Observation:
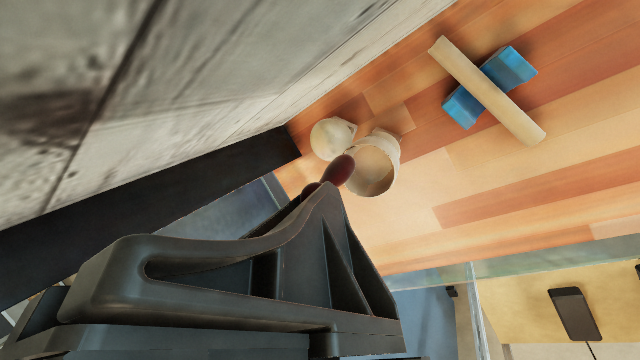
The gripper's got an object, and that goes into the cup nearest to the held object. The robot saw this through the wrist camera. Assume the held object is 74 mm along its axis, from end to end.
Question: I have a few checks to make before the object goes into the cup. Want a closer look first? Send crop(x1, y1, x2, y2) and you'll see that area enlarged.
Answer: crop(290, 70, 430, 210)
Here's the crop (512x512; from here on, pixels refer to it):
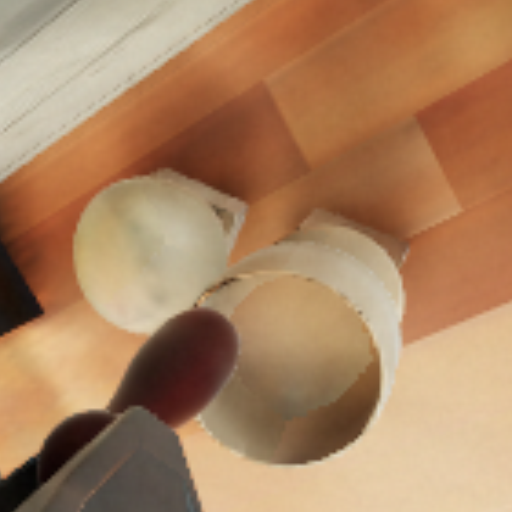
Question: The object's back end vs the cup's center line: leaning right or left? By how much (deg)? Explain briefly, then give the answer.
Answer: Leading end at (204, 343)
30 mm back along its center line: (160, 391)
If it were straight, that would be at (157, 393)
The difference has a component of 3.3 px right
At about 4.88 px/mm, that's 3.3 / 4.88 = 0.7 mm
Its back end leans asin(0.7 / 30) = 1° that way, so its leading end points left
Answer: Right, 1 degree
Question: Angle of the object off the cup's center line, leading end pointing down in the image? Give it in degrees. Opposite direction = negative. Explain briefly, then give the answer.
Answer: Leading end at (204, 343)
30 mm back along its center line: (160, 391)
If it were straight, that would be at (157, 393)
The difference has a component of 2.5 px up in the image
At about 4.68 px/mm, that's 2.5 / 4.68 = 0.5 mm
Its back end leans asin(0.5 / 30) = 1° that way, so its leading end points down in the image
Answer: 1
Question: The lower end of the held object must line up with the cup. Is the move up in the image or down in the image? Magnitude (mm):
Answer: Down, 5.1 mm
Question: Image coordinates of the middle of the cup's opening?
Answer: (275, 373)
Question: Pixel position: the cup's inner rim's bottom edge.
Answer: (267, 463)
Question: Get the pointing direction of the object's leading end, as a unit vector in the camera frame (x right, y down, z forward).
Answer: [0.37, -0.37, 0.85]
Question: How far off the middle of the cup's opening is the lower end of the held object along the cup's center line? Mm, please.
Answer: 1.0 mm
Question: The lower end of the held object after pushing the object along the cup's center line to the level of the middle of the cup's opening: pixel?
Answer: (205, 341)
